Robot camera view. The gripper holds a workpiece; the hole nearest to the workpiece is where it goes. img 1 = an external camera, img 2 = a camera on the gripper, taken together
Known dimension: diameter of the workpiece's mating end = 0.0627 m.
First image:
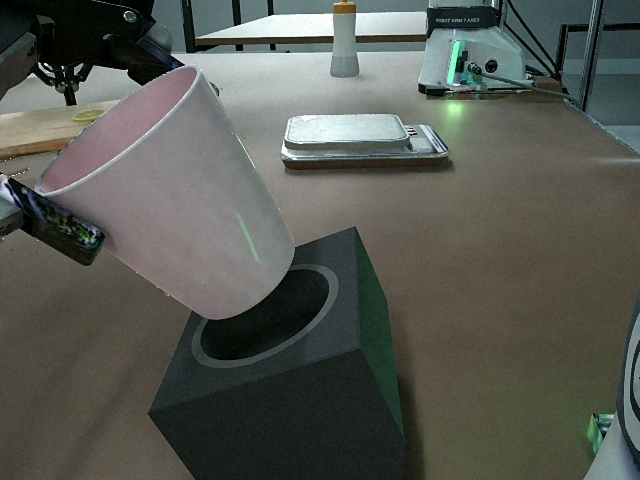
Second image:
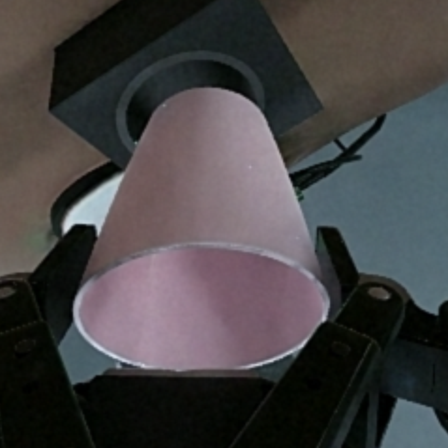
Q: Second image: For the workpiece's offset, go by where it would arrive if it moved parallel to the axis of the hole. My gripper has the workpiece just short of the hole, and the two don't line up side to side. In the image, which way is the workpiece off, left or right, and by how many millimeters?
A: Right, 4 mm
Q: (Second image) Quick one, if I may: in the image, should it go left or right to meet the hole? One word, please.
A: left
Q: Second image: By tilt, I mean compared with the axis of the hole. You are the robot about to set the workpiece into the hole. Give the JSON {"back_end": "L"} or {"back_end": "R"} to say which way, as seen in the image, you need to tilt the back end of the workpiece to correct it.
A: {"back_end": "R"}
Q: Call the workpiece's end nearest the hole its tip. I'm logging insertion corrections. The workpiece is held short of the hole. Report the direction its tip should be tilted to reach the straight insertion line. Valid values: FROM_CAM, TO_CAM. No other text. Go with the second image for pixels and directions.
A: TO_CAM
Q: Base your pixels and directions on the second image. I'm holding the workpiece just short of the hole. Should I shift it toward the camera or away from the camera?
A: I should shift it away from the camera.
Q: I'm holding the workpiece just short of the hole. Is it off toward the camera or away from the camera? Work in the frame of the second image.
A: It's off toward the camera.
